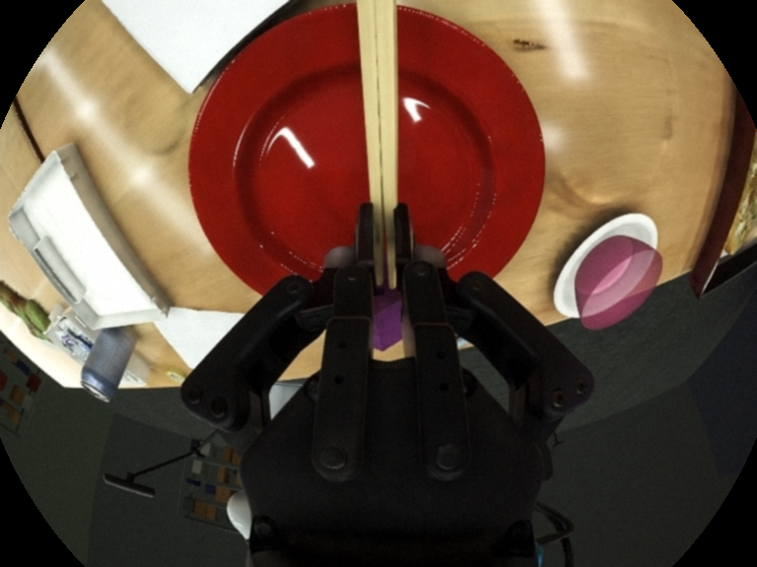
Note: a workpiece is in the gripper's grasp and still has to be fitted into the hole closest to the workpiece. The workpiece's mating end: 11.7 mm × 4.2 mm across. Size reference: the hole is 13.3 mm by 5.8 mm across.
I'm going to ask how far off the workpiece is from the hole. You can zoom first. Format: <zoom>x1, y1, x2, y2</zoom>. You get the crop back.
<zoom>330, 240, 430, 340</zoom>
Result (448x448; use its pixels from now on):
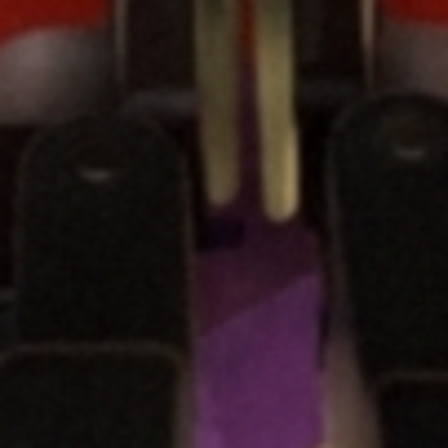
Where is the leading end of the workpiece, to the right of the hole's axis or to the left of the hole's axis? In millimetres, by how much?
right, 8.0 mm
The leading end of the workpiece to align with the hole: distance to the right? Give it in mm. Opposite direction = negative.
-8.0
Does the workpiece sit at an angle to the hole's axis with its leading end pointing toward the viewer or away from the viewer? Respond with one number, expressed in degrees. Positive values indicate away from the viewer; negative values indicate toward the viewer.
2
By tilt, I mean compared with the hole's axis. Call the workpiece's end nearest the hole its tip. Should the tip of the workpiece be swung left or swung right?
It should be swung right.
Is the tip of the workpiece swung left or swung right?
It's swung left.
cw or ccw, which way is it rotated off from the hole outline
cw
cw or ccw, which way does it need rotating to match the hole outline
ccw
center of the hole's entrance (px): (193, 236)
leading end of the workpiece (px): (251, 201)
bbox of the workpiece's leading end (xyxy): [207, 181, 296, 221]
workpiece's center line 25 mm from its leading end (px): (247, 44)
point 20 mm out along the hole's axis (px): (167, 117)
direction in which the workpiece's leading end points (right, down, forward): [0.04, 0.70, 0.72]
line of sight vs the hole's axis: 44°
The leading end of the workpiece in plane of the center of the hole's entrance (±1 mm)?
no
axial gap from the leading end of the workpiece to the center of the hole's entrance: 3.7 mm
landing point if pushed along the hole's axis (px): (254, 221)
